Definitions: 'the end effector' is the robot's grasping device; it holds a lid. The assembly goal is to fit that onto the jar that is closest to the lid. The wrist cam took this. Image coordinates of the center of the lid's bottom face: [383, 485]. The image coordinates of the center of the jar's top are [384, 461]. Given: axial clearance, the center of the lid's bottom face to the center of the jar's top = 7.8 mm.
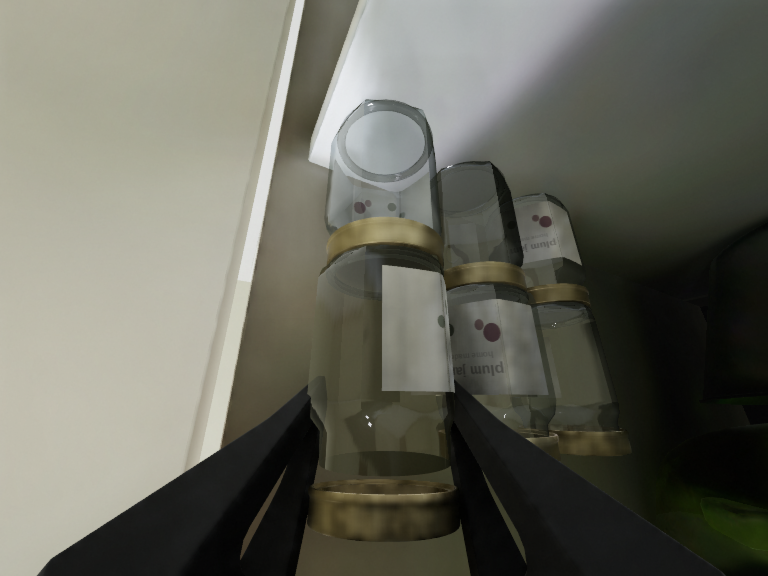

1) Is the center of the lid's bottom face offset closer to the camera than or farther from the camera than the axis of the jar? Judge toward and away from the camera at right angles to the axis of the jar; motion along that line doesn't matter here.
Farther

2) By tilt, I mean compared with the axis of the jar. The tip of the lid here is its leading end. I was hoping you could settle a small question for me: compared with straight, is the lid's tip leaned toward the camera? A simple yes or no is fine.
No

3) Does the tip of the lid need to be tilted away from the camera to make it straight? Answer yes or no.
no
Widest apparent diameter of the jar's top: 133 px
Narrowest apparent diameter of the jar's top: 26 px
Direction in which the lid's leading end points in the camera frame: [0.01, -0.87, 0.50]
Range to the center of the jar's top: 10.6 cm
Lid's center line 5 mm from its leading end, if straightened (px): [383, 503]
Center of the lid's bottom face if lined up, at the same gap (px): [384, 490]
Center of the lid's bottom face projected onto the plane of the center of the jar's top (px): [383, 457]
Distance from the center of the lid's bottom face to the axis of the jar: 6.2 mm
